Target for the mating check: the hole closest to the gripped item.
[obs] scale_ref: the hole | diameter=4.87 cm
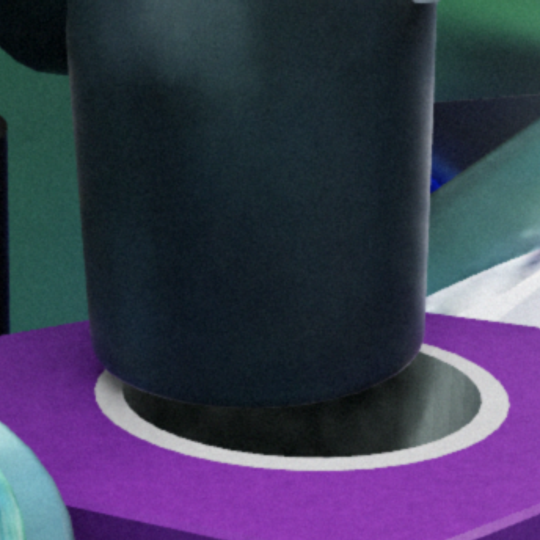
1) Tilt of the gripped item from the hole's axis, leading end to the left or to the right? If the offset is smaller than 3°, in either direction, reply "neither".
neither
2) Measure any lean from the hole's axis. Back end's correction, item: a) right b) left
a
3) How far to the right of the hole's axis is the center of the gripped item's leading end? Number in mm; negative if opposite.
-6
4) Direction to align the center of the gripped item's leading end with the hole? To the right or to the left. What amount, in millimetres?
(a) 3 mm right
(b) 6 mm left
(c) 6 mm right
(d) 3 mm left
c
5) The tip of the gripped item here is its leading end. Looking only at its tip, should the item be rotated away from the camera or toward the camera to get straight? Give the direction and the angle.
Toward the camera, 7°
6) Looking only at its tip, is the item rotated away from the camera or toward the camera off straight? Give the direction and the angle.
Away from the camera, 7°
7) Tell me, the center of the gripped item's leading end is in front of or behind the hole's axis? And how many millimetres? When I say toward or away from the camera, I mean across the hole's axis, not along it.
Behind, 8 mm
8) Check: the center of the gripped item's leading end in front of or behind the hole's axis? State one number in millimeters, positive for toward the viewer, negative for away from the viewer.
-8
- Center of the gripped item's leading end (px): (258, 337)
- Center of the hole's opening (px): (301, 385)
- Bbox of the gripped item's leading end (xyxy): [93, 277, 423, 416]
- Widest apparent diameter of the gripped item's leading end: 330 px
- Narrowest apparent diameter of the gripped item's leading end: 139 px
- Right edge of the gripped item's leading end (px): (422, 336)
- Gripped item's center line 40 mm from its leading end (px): (252, 58)
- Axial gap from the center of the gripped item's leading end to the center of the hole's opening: 4 mm
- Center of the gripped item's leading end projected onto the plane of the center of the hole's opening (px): (257, 364)
